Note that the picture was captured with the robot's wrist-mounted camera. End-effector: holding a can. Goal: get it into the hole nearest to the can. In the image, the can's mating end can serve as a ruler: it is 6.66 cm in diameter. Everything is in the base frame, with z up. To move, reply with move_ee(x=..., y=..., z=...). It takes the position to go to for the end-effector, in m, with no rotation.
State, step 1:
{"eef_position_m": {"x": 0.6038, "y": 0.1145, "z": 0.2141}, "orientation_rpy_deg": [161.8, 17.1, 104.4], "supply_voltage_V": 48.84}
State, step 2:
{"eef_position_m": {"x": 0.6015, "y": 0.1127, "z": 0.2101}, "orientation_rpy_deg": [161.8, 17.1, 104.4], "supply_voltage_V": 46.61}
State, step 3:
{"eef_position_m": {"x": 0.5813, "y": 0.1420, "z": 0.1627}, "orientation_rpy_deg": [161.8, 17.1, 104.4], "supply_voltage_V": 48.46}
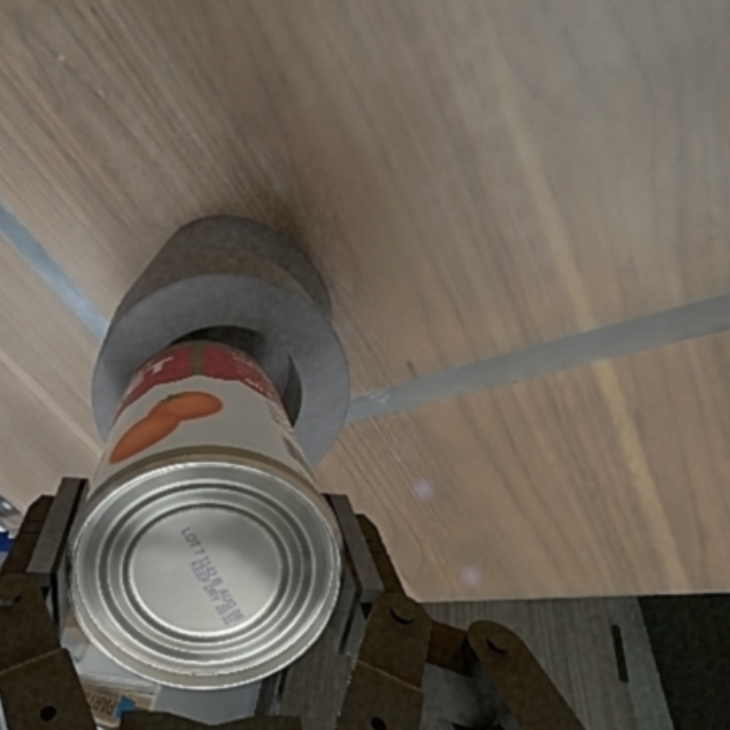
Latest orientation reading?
[161.8, 17.1, 104.4]

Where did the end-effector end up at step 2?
{"x": 0.6015, "y": 0.1127, "z": 0.2101}
